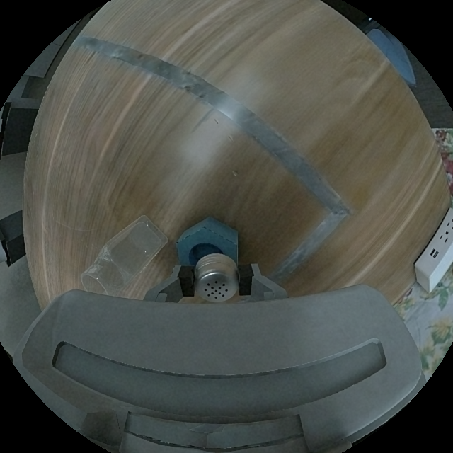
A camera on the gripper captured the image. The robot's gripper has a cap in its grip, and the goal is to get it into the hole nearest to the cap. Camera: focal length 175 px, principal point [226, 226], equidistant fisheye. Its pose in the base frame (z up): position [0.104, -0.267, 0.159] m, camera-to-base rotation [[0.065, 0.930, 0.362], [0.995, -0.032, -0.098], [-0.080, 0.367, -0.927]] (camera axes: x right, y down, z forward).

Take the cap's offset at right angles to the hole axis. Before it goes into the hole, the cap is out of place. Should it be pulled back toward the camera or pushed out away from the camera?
Pushed out
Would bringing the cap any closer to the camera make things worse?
Yes
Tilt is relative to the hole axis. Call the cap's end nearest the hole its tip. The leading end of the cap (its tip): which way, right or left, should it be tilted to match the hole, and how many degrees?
Right, 6°
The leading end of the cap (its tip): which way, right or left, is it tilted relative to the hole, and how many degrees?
Left, 6°
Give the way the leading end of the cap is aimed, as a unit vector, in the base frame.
[0.00, -0.12, -0.99]
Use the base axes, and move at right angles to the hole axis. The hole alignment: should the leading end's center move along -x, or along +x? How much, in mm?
+x, 2.5 mm
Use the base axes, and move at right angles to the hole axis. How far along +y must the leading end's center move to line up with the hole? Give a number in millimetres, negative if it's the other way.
-11.8
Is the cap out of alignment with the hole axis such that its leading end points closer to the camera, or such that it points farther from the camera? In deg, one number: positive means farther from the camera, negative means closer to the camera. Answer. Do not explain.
2
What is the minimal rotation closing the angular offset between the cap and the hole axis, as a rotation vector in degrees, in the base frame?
[7, 0, 0]
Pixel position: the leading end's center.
[216, 271]
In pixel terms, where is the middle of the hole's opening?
[206, 259]
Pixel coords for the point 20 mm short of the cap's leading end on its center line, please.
[216, 288]
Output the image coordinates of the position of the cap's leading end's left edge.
[195, 267]
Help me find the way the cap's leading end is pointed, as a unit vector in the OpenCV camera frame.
[-0.04, -0.36, 0.93]
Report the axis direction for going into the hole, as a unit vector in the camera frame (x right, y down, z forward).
[0.08, -0.37, 0.93]
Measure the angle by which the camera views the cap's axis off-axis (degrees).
36 degrees
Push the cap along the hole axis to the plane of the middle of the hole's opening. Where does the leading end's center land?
[219, 257]
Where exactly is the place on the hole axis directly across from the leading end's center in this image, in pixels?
[201, 273]
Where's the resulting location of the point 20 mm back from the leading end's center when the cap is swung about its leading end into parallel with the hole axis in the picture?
[212, 288]
